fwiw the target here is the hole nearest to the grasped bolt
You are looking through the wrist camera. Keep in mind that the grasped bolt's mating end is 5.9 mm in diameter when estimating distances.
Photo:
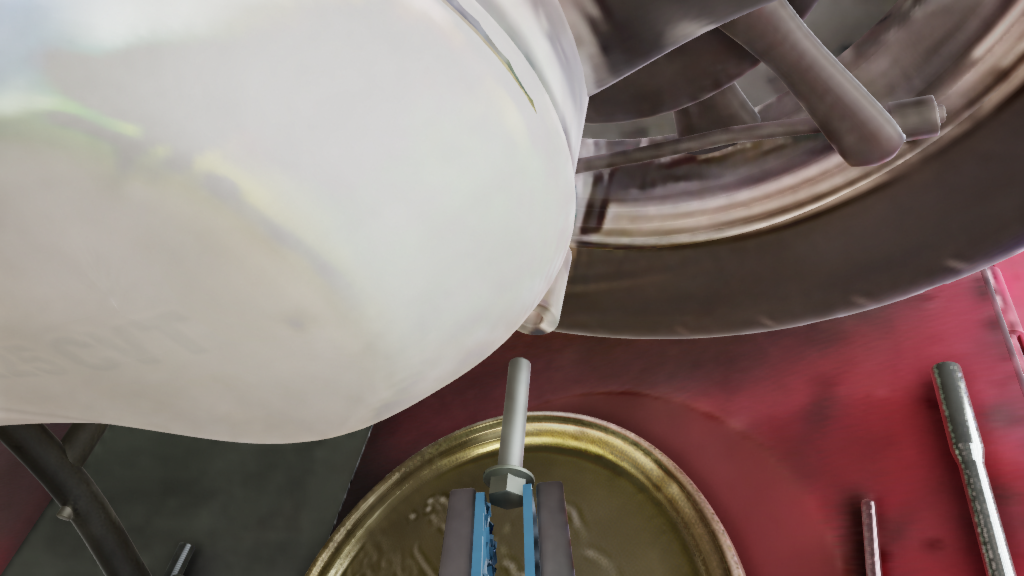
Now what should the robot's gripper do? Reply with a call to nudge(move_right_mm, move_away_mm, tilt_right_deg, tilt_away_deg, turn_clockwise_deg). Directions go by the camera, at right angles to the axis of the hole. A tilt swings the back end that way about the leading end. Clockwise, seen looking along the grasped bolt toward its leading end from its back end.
nudge(0.4, -4.6, -5, 4, 0)
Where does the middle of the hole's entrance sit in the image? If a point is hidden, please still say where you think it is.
[531, 319]
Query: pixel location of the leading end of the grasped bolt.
[520, 362]
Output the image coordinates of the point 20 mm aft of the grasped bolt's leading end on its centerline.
[513, 426]
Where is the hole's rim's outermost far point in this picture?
[529, 326]
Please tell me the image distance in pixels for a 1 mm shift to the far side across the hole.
2.3
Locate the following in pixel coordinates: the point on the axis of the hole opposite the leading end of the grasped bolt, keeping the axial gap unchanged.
[523, 353]
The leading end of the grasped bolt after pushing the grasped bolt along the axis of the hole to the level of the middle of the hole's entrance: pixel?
[527, 328]
